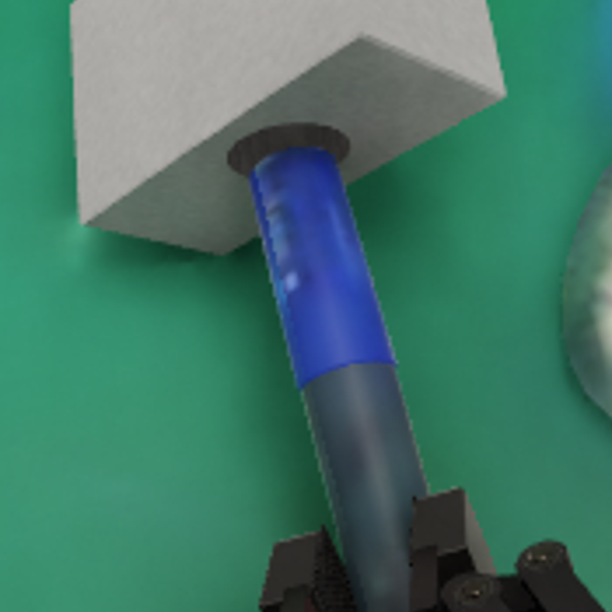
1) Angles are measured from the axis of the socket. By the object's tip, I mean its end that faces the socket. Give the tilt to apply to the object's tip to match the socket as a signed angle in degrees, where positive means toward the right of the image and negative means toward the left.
+7°

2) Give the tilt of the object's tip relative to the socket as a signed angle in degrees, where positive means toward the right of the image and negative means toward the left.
-7°

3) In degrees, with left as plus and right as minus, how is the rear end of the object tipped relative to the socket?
-7°

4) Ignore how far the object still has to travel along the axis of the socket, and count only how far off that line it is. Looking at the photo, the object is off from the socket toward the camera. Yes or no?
No

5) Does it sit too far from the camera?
Yes.

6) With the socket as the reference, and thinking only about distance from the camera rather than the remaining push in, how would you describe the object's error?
Further from the camera than the target
